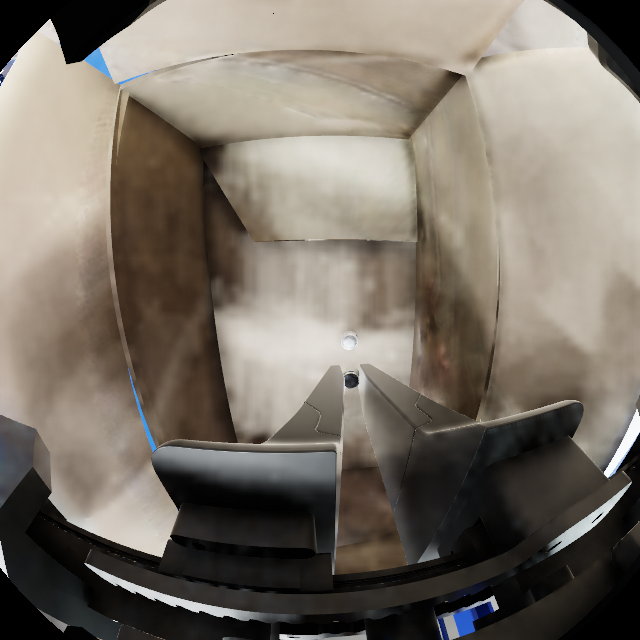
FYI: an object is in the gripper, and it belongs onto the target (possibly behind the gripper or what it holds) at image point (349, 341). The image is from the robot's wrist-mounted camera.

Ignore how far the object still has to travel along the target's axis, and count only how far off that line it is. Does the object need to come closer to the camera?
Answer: Yes.

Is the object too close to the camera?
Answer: No.

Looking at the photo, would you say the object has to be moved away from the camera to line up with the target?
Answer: No

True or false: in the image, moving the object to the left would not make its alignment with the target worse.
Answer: False
